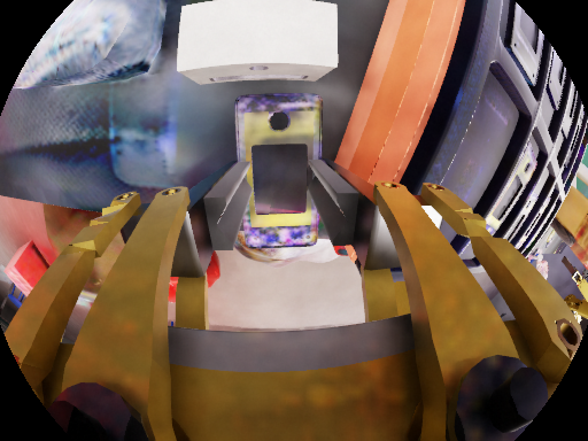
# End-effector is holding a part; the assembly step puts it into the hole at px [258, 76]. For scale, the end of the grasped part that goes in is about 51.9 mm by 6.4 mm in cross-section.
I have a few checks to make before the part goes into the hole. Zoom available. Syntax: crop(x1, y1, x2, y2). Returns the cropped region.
crop(150, 60, 400, 310)
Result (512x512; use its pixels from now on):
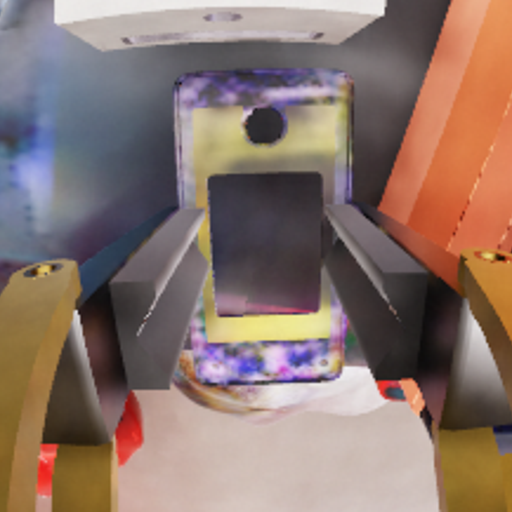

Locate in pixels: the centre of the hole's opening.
(222, 34)

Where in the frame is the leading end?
(263, 69)

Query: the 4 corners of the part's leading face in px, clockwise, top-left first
(177, 73), (350, 69), (345, 72), (180, 75)

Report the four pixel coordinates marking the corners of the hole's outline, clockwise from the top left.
(127, 37), (317, 32), (311, 38), (133, 43)

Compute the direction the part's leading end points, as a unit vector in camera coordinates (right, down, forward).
[0.00, -0.90, -0.44]

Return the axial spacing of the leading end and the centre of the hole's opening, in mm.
12

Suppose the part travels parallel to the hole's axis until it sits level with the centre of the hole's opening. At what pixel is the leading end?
(263, 32)

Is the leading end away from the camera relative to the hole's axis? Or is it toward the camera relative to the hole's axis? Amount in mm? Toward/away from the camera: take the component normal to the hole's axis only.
Can't tell exactly from this view: somewhere between 15 mm toward and 0 mm. I'd look again from closer, or from another side.

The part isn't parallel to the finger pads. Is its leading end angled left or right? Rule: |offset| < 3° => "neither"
neither

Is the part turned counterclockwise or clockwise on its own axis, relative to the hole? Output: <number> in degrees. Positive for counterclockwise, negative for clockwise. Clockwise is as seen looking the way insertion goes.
+5

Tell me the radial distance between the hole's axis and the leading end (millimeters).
12
